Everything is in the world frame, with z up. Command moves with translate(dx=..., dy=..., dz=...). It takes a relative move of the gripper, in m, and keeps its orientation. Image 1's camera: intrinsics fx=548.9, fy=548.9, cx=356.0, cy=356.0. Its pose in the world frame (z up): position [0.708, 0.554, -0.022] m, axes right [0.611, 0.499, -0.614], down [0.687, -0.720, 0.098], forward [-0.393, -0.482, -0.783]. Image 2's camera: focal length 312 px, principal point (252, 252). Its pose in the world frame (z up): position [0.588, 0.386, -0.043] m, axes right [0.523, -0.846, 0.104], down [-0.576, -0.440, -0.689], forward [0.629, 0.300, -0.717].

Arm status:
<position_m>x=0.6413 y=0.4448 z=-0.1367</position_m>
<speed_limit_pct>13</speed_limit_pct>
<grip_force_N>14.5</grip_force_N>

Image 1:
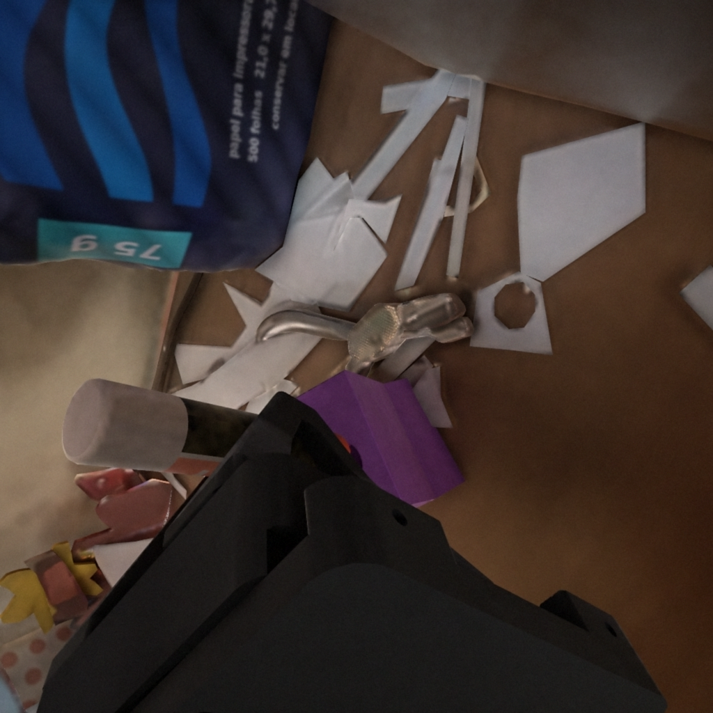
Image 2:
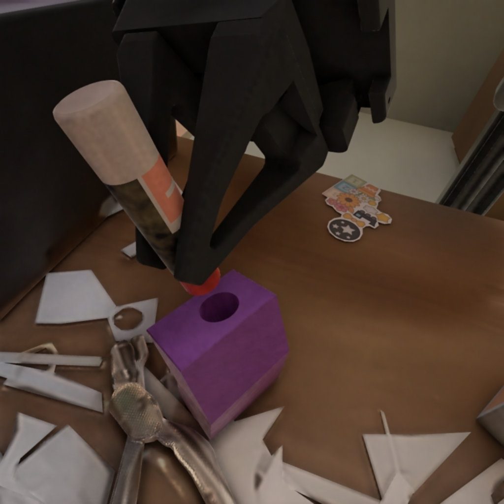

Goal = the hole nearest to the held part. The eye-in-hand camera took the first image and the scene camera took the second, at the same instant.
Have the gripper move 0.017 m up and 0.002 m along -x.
translate(dx=-0.0020, dy=0.0000, dz=0.0170)
